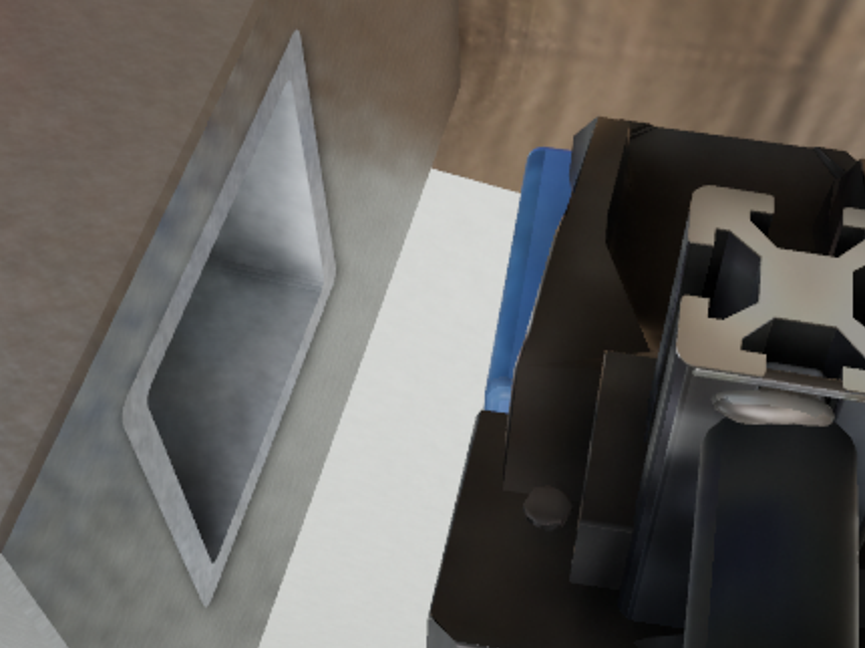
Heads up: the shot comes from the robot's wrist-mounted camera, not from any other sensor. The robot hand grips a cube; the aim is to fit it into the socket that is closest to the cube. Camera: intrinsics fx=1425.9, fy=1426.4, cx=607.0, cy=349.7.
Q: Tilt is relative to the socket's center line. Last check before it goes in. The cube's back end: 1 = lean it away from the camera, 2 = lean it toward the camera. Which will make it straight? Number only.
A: 2

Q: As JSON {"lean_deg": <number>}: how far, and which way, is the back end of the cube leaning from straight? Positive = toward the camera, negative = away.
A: {"lean_deg": -5}

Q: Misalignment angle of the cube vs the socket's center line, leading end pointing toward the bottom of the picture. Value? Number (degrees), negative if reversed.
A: +5

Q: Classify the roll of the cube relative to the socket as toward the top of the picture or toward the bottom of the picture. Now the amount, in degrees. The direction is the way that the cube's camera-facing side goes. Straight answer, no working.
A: Up, 16°
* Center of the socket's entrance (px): (250, 330)
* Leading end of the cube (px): (496, 382)
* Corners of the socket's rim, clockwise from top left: (290, 74), (324, 282), (213, 567), (144, 398)
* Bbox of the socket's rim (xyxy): [144, 74, 324, 567]
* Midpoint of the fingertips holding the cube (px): (680, 327)
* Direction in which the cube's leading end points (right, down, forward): [-0.99, -0.13, -0.04]
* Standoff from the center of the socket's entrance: 21.5 mm
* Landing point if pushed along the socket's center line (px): (250, 328)
